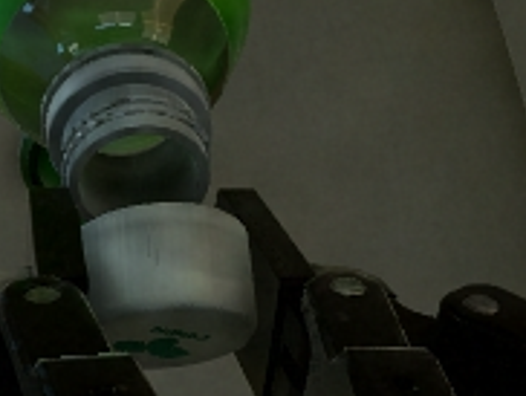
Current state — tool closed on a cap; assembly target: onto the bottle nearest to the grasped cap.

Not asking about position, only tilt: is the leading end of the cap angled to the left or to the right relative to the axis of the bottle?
right

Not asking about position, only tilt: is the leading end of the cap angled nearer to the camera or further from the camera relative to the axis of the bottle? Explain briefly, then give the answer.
If it were straight, the cap would be seen about 44° from end-on
It's seen about 65° from end-on
Its rear end leans 65 - 44 = 21° further from the camera, so its leading end points nearer to the camera
Final answer: nearer

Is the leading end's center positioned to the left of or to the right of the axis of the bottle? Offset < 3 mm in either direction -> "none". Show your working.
Leading end at (156,241), bottle at (139,183)
Gap along the axis ≈ 15.0 mm
Pushed straight on, it lands at (145,183)
Its miss has a component of 5.8 px to the right
Scale that way ≈ 5.75 px/mm
Offset = 5.8 / 5.75 = 1.0 mm
Final answer: none

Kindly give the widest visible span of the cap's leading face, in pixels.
183

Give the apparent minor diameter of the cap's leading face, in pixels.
78

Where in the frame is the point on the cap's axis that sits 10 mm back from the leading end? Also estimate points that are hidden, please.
(161,299)

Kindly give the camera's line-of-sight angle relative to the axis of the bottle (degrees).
40

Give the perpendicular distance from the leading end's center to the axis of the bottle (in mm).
1.0
